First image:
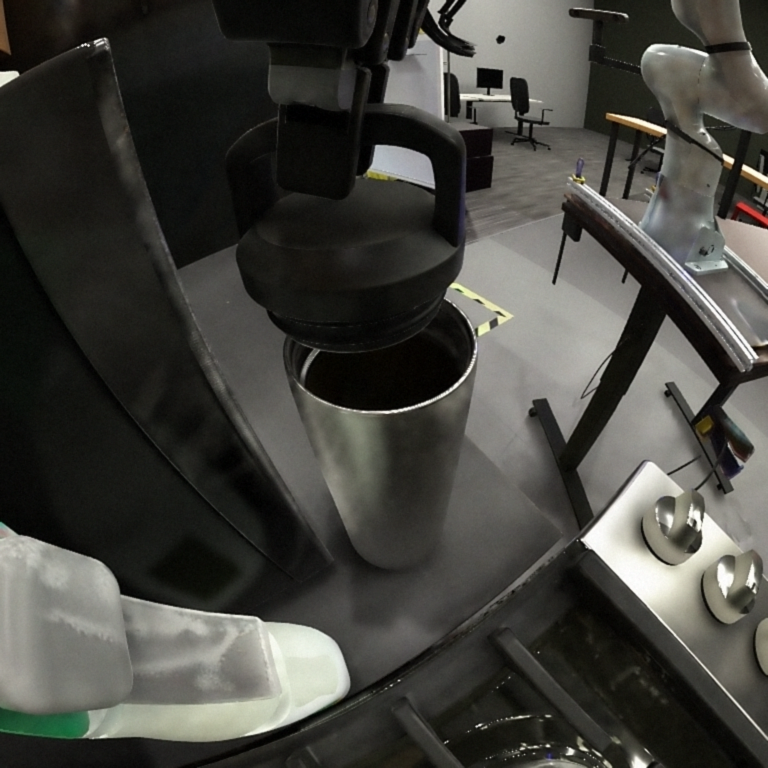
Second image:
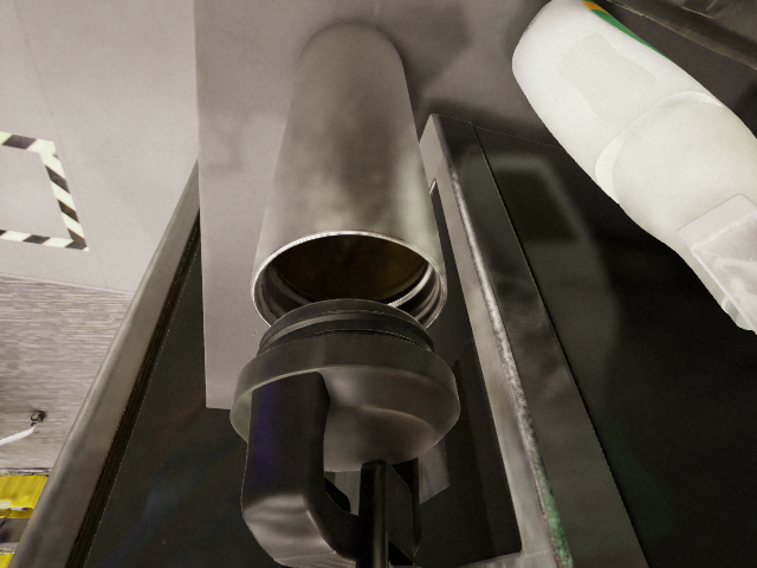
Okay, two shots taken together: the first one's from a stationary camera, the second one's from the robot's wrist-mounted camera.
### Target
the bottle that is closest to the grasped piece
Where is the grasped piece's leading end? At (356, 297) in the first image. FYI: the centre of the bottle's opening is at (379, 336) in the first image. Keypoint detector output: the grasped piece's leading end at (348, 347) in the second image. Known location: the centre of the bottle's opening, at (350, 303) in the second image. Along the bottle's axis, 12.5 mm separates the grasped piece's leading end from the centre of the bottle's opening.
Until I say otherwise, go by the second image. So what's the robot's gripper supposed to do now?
Move the grasped piece 11.6 mm closer to the camera. Then slide it straight in.

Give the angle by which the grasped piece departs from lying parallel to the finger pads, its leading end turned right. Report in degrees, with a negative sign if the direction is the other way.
1
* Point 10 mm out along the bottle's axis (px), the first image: (378, 315)
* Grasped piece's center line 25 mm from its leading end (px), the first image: (350, 237)
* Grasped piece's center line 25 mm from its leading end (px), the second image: (347, 410)
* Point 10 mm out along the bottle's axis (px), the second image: (350, 325)
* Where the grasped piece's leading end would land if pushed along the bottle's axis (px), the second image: (348, 320)
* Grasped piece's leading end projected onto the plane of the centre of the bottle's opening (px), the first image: (359, 323)

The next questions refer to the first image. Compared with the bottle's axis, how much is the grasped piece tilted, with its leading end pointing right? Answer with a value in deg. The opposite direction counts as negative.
-1

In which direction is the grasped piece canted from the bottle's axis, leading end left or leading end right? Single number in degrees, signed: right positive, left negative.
-1

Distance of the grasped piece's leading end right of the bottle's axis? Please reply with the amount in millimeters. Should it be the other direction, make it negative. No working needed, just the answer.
-7.2

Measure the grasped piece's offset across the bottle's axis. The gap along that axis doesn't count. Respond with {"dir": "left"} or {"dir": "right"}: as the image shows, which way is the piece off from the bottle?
{"dir": "left"}
